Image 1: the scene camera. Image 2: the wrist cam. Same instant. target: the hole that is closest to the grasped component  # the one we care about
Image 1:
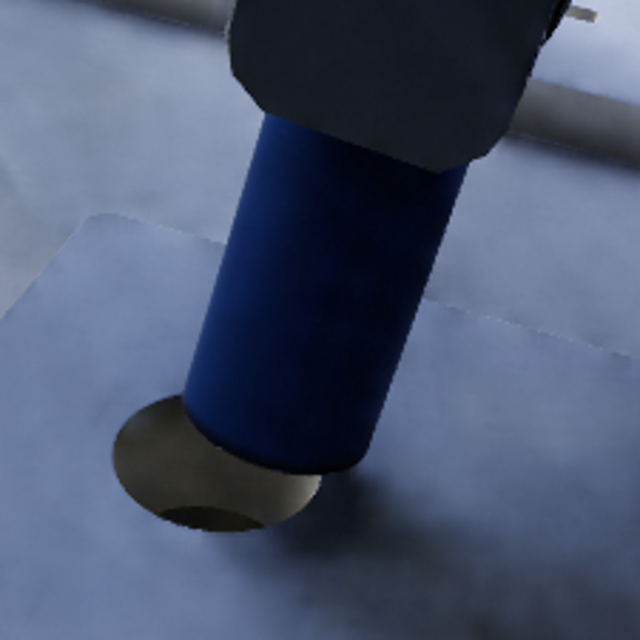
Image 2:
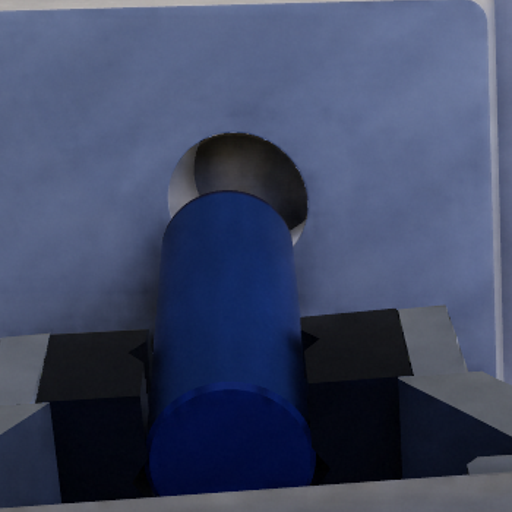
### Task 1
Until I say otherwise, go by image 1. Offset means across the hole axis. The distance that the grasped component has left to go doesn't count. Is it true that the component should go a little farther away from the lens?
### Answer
Yes

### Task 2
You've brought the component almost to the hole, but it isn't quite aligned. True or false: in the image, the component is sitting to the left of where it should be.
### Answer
False

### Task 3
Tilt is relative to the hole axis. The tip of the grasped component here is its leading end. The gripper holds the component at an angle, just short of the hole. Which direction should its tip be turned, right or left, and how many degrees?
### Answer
Right, 8 degrees

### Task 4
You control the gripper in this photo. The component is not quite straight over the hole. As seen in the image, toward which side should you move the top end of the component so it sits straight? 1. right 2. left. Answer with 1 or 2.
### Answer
2

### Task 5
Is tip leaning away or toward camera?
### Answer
toward

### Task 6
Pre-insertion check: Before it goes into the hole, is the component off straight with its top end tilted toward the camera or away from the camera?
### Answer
Its top end is tilted 10° away from the camera.
